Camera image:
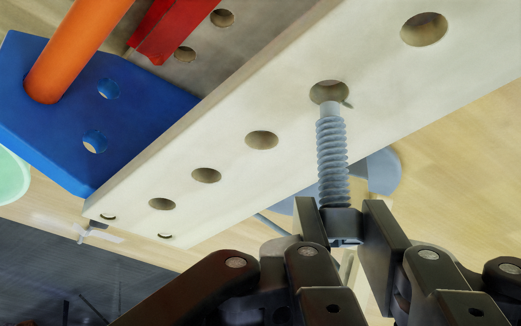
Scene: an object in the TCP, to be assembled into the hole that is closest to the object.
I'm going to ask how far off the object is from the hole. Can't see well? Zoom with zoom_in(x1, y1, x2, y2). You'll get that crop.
zoom_in(250, 30, 430, 210)
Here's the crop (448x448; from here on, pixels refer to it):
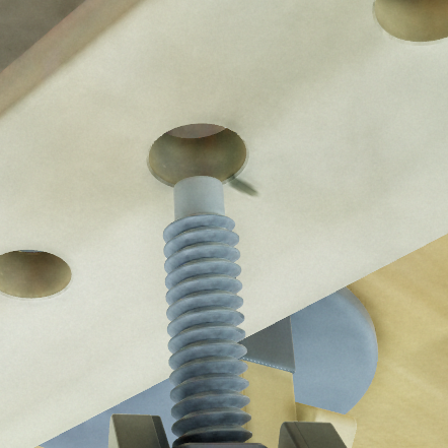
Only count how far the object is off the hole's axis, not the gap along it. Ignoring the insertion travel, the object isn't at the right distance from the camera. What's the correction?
Bring it closer to the camera.
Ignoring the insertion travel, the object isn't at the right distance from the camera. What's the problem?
It's too far from the camera.
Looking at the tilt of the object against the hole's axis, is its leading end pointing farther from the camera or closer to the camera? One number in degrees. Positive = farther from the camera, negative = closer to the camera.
-14
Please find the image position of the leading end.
[198, 185]
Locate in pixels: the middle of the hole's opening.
[197, 157]
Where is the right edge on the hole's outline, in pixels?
[246, 153]
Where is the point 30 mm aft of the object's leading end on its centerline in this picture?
[208, 380]
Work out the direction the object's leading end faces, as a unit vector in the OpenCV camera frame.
[-0.01, -0.95, 0.32]
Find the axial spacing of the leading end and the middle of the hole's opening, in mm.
3.7 mm
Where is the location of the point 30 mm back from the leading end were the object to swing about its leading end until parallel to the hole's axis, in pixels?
[208, 358]
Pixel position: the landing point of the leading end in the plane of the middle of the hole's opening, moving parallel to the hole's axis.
[196, 165]
